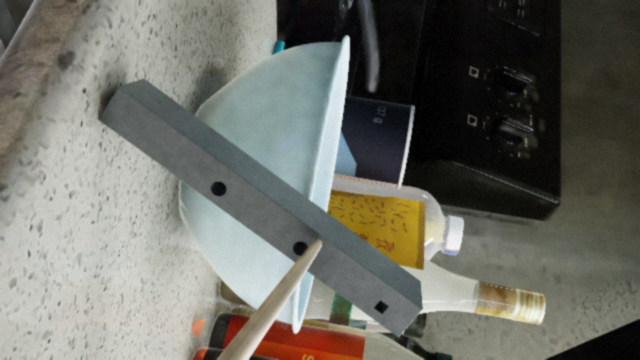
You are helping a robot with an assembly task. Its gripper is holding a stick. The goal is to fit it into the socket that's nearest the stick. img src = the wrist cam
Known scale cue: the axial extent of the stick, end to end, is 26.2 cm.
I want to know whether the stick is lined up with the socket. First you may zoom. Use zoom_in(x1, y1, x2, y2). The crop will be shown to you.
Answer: zoom_in(270, 200, 370, 300)
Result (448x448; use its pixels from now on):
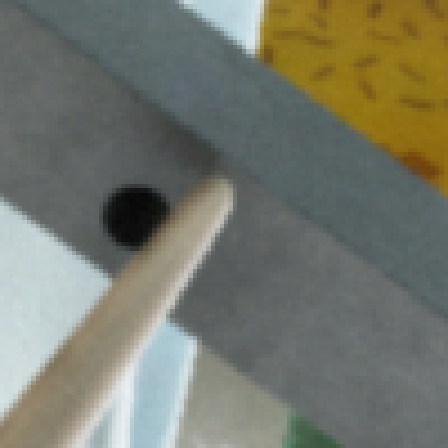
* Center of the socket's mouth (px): (137, 218)
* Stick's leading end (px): (217, 190)
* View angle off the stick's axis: 20°
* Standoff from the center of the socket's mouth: 2.0 mm
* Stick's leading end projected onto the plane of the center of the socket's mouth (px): (220, 182)
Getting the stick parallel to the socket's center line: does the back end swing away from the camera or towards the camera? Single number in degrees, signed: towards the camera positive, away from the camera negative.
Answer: -1
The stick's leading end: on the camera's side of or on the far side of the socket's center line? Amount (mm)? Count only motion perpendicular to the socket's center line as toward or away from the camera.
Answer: 5.7 mm to the camera's side
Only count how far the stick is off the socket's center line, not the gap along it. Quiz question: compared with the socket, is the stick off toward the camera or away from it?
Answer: Toward it
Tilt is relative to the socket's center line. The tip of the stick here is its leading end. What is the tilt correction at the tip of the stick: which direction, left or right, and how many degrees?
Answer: Left, 6°
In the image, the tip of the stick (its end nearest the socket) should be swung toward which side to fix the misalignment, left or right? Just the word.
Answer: left
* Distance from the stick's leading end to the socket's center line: 8.1 mm
